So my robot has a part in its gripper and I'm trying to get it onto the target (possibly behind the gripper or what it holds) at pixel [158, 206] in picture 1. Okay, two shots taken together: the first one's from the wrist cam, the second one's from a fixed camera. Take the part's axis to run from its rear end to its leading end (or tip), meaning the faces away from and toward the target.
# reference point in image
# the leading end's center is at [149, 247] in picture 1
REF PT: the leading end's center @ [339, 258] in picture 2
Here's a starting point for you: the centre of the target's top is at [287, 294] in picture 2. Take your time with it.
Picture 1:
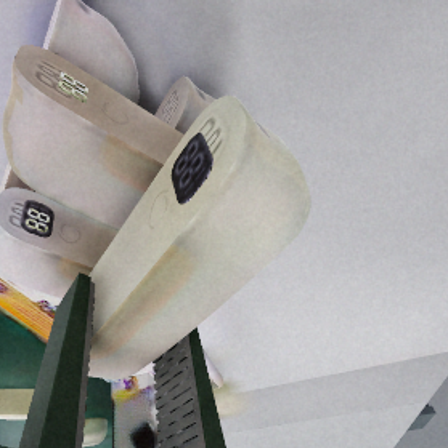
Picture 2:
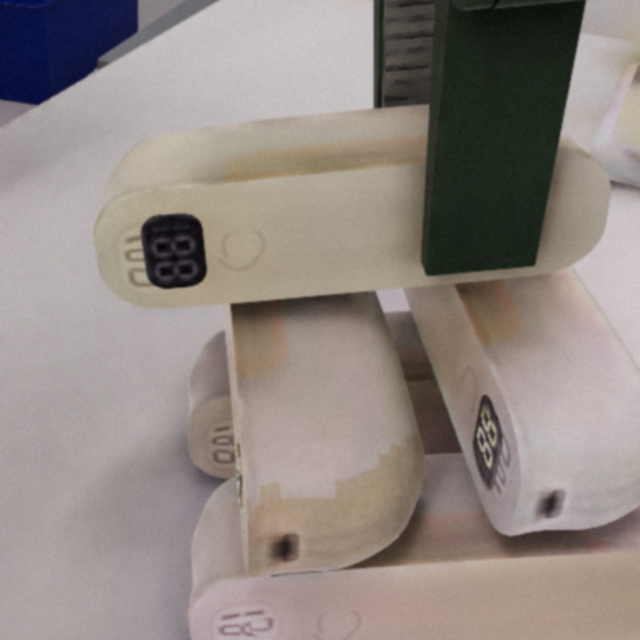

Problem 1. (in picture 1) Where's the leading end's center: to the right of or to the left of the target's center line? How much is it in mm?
Left, 5.1 mm
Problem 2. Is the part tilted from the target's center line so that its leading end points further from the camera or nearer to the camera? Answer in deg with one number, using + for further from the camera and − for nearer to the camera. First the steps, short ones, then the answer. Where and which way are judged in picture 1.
Leading end at [149, 247]
30 mm back along its center line: [158, 309]
If it were straight, that would be at [155, 312]
The difference has a component of 2.7 px nearer to the camera
At about 1.73 px/mm, that's 2.7 / 1.73 = 1.6 mm
Its rear end leans asin(1.6 / 30) = 3° that way, so its leading end points further from the camera
=> 3
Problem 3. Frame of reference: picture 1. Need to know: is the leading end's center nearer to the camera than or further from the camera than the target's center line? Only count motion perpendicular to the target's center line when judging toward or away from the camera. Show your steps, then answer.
Picture 1: leading end at [149, 247], target at [158, 206]
Picture 2: leading end at [339, 258], target at [287, 294]
Let g be the gap along the axis, d the offset away from picture 1's camera, and s the offset to the right in picture 1
s ≈ -5.1 mm
In picture 1 it looks 14.1 mm out along the axis: 0.62 g + 0.78 d + 0.03 s = 14.1
In picture 2 it looks 12.2 mm across the axis (right is positive): 0.68 d - 0.73 s = 12.2
Solving: g = 7.3 mm, d = 12.5 mm
=> Further
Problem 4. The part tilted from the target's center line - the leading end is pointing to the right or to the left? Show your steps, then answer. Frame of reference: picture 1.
Leading end at [149, 247]
30 mm back along its center line: [158, 309]
If it were straight, that would be at [155, 312]
The difference has a component of 3.3 px to the right
At about 3.09 px/mm, that's 3.3 / 3.09 = 1.1 mm
Its rear end leans asin(1.1 / 30) = 2° that way, so its leading end points to the left
=> Left
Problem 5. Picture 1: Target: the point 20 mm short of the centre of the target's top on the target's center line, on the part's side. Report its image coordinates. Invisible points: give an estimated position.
[164, 246]
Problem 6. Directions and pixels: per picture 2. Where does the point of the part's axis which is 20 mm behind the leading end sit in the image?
[338, 187]
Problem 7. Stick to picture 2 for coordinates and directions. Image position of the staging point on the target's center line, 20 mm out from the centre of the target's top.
[289, 224]
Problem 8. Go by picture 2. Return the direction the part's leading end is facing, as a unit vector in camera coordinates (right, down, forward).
[0.09, 0.88, 0.46]
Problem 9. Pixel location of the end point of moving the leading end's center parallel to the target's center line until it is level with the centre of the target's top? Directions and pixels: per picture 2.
[338, 282]
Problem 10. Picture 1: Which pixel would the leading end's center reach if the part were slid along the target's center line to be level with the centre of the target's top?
[148, 234]
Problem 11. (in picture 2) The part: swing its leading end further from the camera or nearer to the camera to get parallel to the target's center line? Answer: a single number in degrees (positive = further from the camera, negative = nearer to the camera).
-1
